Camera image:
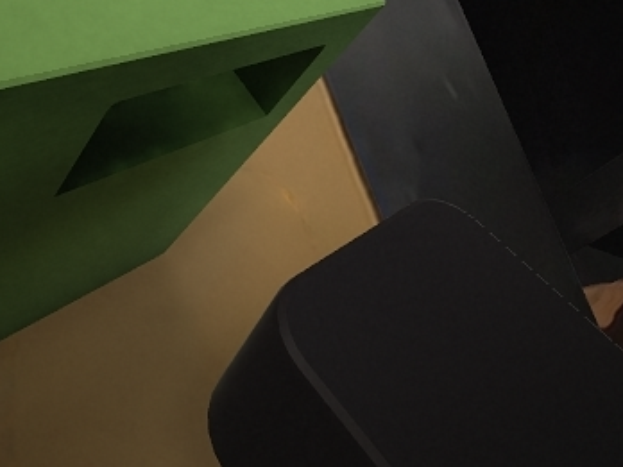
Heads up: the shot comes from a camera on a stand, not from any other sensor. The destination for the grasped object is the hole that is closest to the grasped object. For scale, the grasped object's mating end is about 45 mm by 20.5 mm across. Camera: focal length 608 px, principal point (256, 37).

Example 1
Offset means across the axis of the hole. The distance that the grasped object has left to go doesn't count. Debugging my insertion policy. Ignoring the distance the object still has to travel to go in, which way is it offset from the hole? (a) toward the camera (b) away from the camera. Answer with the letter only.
a
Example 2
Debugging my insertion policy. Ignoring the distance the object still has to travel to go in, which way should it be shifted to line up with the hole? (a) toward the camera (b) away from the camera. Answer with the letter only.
b
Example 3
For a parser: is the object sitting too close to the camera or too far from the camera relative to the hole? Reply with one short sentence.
It is too close to the camera.
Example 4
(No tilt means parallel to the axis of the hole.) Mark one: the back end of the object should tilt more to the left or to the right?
left
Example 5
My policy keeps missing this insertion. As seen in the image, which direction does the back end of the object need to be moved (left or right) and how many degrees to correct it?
Left, 8 degrees
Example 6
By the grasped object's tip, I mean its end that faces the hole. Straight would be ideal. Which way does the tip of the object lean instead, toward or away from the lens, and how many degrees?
Away from the lens, 11°
